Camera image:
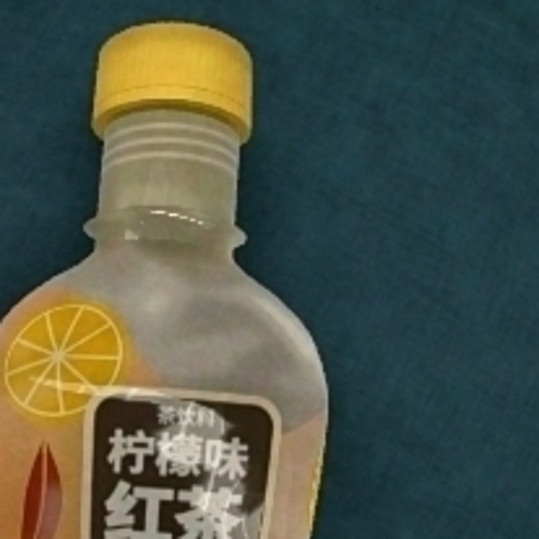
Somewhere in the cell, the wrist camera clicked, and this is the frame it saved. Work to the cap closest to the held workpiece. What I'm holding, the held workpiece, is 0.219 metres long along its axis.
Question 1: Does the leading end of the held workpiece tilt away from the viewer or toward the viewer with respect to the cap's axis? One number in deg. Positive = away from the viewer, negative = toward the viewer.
1

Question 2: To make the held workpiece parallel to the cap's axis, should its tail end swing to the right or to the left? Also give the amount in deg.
right, 1°

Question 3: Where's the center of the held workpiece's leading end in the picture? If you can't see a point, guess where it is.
(172,138)

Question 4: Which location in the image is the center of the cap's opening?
(171,131)

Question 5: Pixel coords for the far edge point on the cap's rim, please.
(170,153)

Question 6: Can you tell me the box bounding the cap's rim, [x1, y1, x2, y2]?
[104, 103, 239, 153]

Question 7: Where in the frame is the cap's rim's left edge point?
(102,129)

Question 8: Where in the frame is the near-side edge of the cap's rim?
(172,103)

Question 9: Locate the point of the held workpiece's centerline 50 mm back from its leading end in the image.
(154,380)

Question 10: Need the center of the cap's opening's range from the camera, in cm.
13.2 cm

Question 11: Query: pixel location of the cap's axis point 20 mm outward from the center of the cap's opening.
(166,220)

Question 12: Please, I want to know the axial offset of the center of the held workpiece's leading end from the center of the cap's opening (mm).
2.4 mm

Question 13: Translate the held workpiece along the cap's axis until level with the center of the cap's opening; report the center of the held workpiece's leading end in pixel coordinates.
(172,127)

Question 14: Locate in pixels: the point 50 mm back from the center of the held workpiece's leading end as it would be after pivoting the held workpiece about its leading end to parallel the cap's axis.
(159,380)
